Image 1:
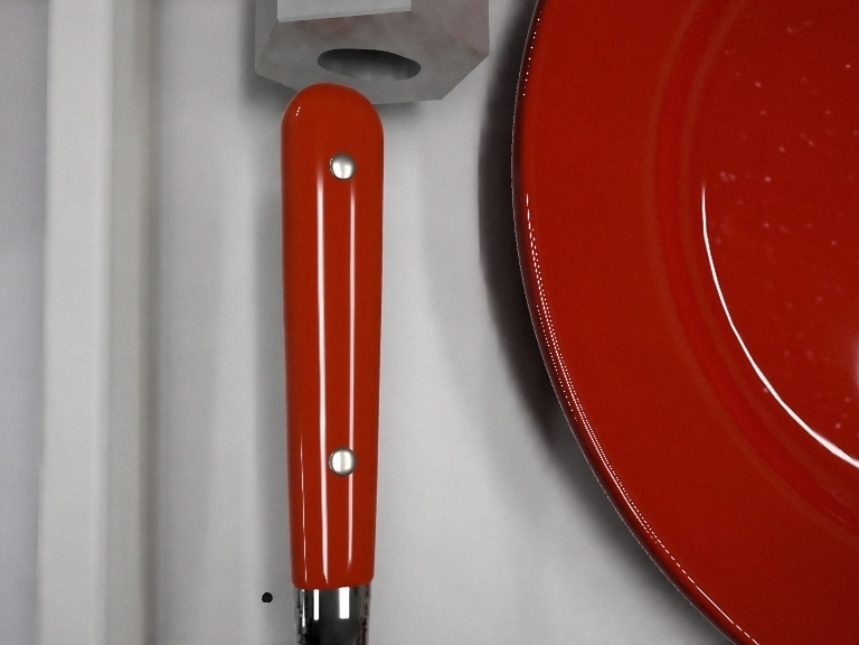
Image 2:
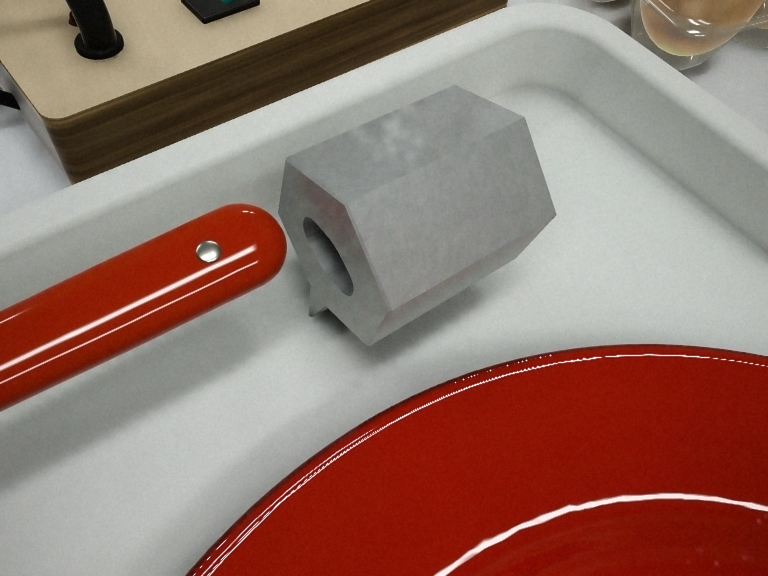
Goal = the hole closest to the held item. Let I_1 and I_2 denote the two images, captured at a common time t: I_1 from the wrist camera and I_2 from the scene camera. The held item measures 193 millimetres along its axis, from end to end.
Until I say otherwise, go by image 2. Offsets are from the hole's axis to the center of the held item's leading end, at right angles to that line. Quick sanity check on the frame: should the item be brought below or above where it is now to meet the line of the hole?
Below

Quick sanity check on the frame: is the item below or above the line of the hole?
Above

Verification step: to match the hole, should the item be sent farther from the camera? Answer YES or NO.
YES

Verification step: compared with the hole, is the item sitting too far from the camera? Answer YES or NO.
NO

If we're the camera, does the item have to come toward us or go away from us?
away from us
